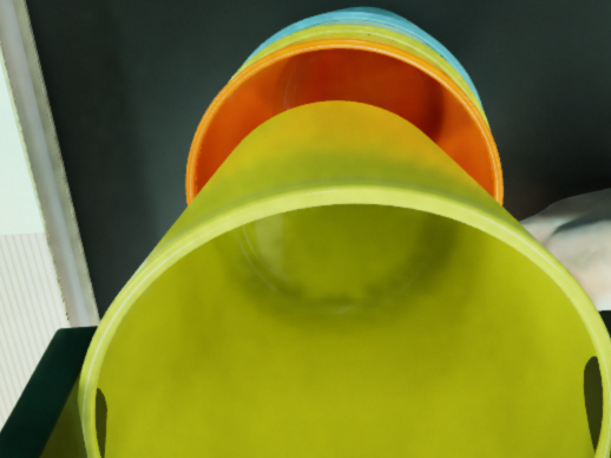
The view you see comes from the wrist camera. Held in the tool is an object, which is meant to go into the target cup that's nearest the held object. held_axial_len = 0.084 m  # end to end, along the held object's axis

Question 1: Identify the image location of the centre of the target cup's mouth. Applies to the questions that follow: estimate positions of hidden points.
(342, 199)
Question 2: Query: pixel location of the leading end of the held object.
(335, 212)
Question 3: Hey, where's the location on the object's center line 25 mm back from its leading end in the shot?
(338, 259)
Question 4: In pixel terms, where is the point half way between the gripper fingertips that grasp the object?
(344, 341)
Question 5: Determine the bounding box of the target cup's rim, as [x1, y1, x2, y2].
[195, 48, 494, 330]
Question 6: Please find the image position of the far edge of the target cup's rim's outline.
(317, 327)
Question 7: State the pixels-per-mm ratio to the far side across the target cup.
3.8
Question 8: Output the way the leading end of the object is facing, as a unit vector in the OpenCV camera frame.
[-0.02, -0.41, 0.91]
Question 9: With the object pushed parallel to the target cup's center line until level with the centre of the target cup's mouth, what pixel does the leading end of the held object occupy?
(337, 201)
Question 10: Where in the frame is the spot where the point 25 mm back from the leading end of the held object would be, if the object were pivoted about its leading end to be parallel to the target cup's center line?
(326, 258)
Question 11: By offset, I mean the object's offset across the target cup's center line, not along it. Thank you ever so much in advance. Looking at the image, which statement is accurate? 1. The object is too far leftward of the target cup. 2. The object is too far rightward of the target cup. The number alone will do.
1
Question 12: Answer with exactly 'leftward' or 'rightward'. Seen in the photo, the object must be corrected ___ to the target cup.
rightward
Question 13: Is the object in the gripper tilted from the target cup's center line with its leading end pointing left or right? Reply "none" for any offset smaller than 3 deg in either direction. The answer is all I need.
left
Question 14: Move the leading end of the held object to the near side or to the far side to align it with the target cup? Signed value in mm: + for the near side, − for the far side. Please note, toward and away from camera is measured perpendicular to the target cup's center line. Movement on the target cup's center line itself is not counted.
+0.7
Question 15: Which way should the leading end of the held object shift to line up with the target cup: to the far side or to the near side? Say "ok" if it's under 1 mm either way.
ok
